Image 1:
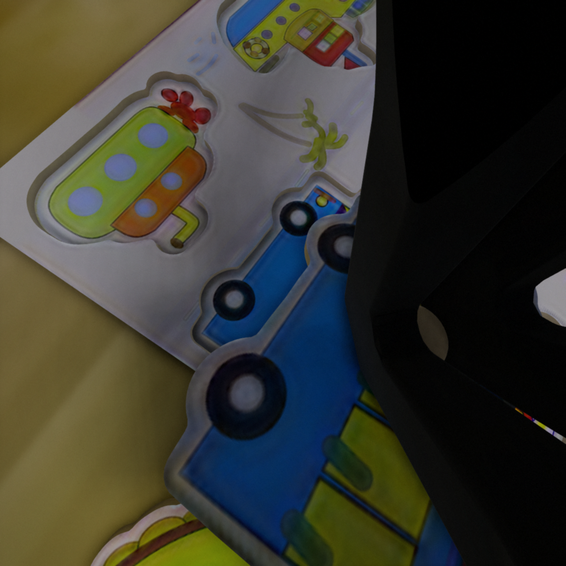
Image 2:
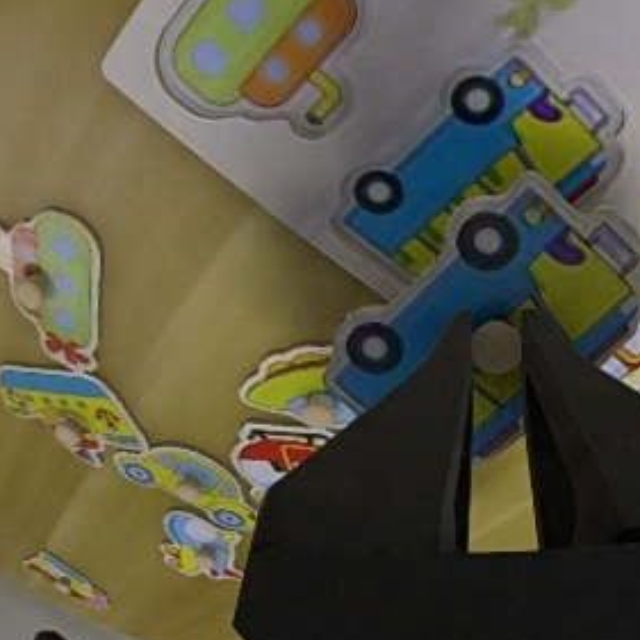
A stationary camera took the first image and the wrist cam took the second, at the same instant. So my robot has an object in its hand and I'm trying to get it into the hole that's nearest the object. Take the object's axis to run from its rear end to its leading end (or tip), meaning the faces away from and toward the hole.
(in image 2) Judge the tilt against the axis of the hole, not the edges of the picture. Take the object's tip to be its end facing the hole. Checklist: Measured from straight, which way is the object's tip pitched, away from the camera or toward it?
The tip is pitched 16° away from the camera.
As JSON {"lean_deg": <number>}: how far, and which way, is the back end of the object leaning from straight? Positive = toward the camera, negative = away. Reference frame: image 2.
{"lean_deg": 16}
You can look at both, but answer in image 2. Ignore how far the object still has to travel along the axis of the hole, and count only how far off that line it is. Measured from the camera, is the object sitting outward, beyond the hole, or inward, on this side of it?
Outward
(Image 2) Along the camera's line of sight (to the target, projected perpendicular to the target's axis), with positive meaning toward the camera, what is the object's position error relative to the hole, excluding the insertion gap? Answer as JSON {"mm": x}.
{"mm": -22.0}
